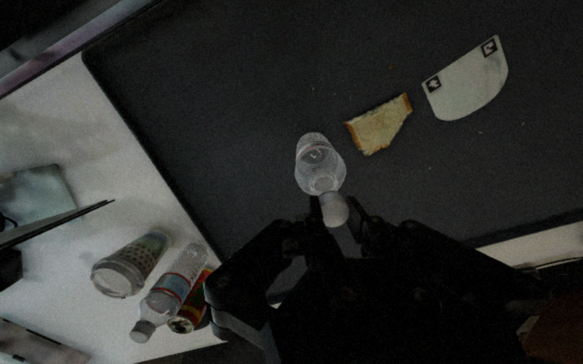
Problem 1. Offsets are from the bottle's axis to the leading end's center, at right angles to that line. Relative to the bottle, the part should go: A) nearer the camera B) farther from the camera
A
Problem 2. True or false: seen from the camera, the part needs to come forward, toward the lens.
True
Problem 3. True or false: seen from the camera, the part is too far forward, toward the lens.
False
